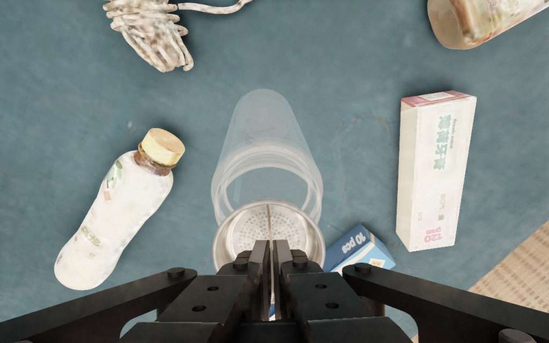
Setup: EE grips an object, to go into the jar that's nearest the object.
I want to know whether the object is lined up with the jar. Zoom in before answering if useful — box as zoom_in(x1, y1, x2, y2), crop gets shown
zoom_in(180, 110, 370, 300)
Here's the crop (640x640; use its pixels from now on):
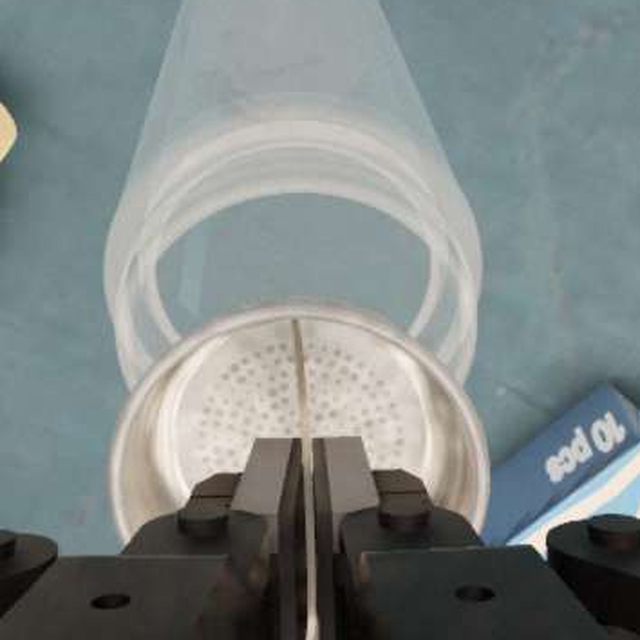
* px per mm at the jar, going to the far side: 5.2
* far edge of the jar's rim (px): (305, 475)
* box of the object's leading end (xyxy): [157, 300, 443, 564]
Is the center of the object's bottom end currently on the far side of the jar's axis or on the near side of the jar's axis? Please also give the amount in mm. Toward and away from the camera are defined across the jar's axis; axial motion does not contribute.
far side, 6 mm
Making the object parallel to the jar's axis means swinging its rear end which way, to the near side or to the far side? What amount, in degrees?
far side, 13°
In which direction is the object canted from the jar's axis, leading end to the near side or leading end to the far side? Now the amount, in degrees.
far side, 13°
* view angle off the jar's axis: 33°
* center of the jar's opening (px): (298, 344)
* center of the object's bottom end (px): (300, 437)
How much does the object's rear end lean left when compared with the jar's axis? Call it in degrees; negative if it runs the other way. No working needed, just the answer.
+2
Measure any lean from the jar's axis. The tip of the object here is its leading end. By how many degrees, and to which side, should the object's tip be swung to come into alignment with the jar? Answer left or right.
2 degrees, left
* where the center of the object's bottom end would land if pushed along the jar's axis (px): (297, 377)
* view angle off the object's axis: 26°
